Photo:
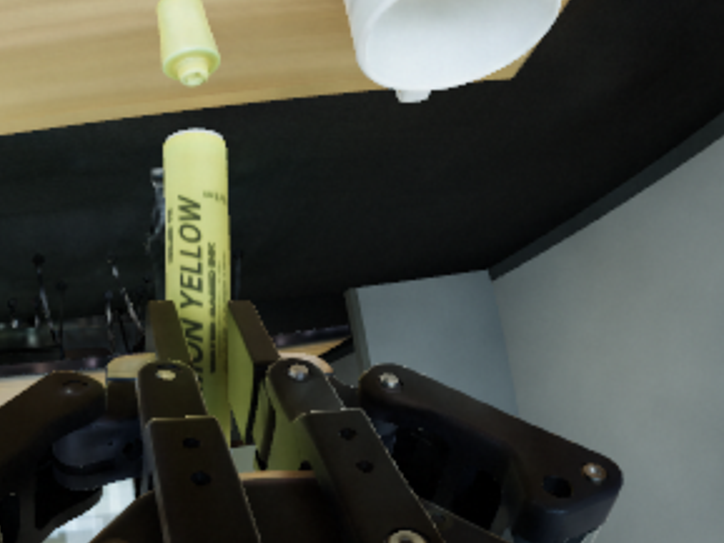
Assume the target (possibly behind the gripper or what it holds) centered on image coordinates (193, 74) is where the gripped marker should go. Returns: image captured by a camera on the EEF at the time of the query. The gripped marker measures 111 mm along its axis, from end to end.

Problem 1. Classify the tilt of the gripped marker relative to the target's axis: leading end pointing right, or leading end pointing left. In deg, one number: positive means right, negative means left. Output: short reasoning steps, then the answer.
Leading end at (194, 141)
50 mm back along its center line: (198, 309)
If it were straight, that would be at (221, 306)
The difference has a component of 23.0 px left
At about 3.7 px/mm, that's 23.0 / 3.7 = 6.2 mm
Its back end leans asin(6.2 / 50) = 7° that way, so its leading end points right
So: 7
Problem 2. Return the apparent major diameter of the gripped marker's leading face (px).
61 px
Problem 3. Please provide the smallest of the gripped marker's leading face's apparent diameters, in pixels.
27 px
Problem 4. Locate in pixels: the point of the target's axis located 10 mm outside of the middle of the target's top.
(199, 101)
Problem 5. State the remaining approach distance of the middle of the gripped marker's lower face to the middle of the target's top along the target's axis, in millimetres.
23.4 mm
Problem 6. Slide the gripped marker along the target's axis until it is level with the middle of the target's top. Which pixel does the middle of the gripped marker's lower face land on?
(182, 76)
